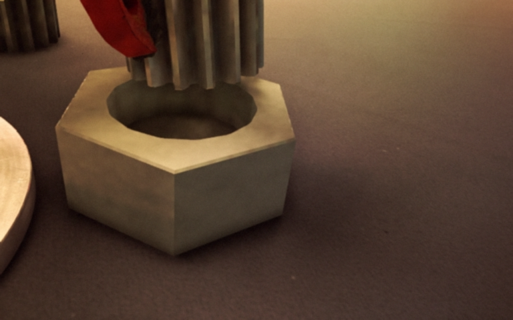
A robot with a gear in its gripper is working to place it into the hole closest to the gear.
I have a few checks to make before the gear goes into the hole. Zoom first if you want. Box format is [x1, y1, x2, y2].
[80, 0, 360, 280]
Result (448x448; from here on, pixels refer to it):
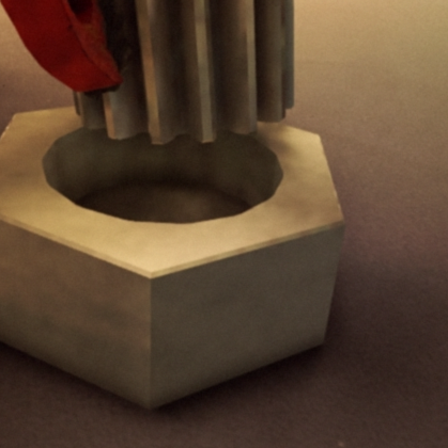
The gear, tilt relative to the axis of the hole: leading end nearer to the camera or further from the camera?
Nearer
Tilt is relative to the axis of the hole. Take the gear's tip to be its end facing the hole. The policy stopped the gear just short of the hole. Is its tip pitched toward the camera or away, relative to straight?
Its tip is pitched toward the camera.
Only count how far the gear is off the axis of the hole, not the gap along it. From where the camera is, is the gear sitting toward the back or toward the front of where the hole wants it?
back
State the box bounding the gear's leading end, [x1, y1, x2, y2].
[78, 77, 292, 144]
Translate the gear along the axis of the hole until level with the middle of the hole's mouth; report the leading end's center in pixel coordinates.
(186, 131)
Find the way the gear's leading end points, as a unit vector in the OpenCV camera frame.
[0.01, 0.87, 0.50]
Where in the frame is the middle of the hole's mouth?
(165, 162)
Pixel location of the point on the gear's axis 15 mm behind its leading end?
(180, 29)
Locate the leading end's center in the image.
(186, 106)
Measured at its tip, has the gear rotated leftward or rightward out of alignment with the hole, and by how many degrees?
Rightward, 6°
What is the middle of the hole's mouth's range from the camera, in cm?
13.1 cm
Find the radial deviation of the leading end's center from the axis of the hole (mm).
15.1 mm
